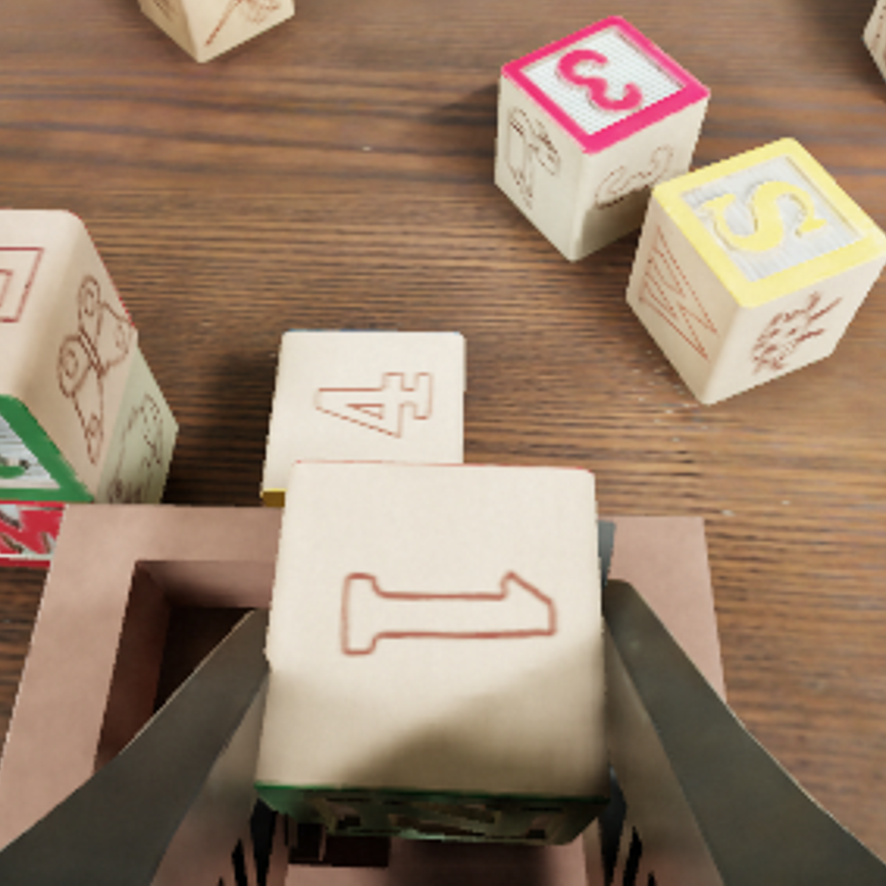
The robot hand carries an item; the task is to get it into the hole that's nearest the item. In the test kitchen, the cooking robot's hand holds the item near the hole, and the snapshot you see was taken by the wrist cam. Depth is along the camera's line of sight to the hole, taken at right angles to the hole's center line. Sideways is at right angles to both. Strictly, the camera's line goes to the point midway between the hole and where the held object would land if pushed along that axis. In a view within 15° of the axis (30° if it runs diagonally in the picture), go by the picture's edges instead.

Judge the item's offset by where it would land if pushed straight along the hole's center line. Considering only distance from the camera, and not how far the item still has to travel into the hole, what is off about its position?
It is too close to the camera

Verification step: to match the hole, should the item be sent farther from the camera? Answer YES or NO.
YES

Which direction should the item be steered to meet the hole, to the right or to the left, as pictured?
It should be steered to the left.

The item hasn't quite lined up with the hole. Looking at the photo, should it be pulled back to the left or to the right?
It should be pulled back to the left.

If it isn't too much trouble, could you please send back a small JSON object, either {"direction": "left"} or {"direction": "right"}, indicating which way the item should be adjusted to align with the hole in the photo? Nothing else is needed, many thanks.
{"direction": "left"}

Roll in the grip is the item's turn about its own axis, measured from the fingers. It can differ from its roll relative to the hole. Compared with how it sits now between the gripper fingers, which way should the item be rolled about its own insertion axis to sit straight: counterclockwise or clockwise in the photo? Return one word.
counterclockwise
